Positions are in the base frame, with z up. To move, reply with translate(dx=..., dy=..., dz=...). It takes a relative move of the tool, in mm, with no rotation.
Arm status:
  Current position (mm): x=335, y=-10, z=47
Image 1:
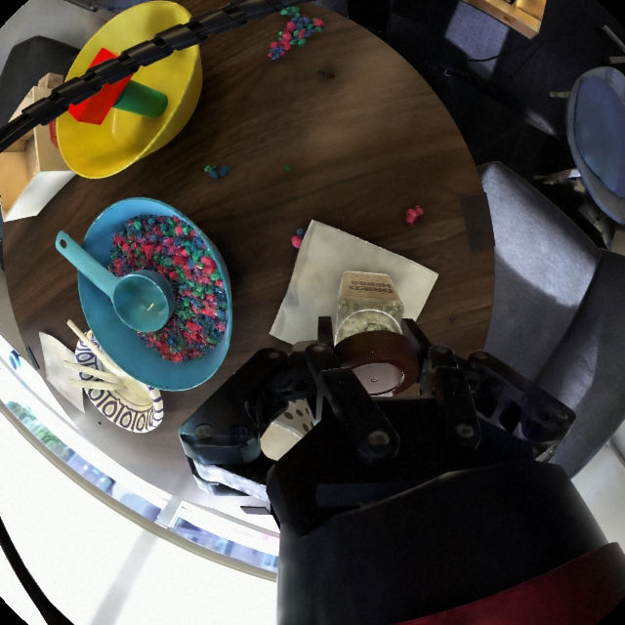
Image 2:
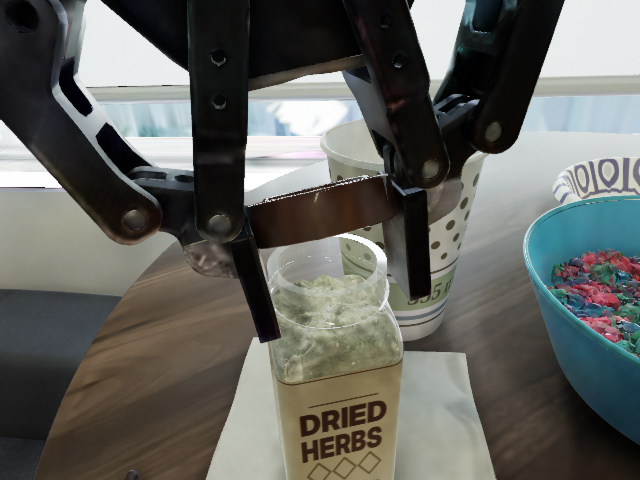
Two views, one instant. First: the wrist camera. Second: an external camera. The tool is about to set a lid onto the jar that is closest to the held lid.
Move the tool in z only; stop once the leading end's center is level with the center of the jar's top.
translate(dx=0, dy=0, dz=-12)
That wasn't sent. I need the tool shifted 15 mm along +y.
translate(dx=0, dy=15, dz=0)
